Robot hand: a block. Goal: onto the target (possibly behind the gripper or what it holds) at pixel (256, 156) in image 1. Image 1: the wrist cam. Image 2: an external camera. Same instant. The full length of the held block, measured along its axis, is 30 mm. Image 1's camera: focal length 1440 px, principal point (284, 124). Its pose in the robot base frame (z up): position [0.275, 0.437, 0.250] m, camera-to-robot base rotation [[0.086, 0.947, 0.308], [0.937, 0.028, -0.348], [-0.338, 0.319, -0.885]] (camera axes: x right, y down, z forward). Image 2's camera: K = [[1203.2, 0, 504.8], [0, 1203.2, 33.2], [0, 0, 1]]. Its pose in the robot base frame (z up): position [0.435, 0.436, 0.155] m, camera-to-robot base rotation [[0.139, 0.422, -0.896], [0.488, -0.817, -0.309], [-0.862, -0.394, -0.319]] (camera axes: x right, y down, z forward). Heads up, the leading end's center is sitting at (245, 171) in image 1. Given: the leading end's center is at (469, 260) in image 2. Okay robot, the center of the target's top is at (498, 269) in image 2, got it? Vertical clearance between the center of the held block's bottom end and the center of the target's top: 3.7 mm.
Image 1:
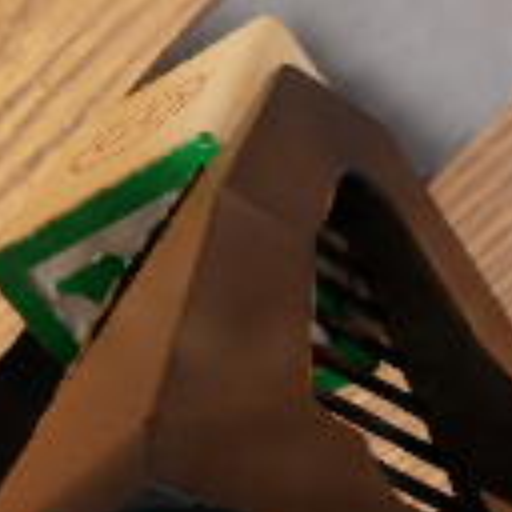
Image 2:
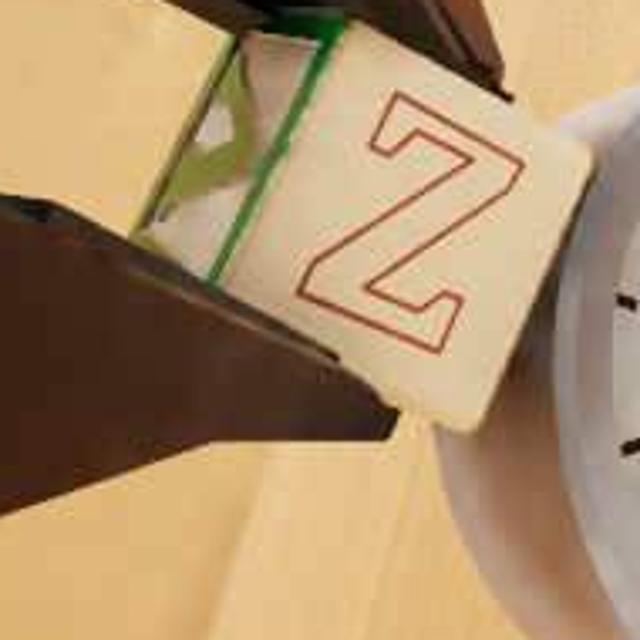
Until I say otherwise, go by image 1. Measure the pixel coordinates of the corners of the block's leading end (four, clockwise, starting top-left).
(71, 130), (273, 5), (424, 214), (220, 319)
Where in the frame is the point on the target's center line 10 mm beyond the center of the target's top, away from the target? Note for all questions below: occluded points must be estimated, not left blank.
(223, 186)
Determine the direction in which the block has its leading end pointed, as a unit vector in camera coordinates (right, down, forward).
[0.19, -0.44, 0.88]
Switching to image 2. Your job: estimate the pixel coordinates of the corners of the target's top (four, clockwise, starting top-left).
(459, 213), (592, 169), (549, 342), (419, 354)
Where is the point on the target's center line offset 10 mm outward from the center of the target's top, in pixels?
(415, 237)
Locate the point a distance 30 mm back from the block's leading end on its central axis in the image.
(220, 146)
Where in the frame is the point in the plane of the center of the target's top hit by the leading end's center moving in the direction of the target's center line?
(499, 272)
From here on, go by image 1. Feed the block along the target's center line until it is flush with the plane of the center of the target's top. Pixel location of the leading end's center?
(257, 160)
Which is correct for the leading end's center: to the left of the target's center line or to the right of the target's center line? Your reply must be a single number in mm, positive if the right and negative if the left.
0.1
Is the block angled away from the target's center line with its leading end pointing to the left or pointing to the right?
Left
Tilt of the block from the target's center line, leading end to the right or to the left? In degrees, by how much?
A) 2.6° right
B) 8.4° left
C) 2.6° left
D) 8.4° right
B
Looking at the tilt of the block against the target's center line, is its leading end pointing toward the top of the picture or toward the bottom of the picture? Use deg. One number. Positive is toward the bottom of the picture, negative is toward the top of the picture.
-6.4
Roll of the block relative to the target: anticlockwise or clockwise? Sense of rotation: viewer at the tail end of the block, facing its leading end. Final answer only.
Clockwise
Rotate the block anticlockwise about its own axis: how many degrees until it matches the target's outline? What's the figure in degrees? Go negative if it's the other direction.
15.1
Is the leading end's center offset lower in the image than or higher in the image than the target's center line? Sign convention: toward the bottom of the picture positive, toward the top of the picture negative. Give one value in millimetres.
0.6
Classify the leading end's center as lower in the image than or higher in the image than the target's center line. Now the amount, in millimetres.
Lower, 0.6 mm
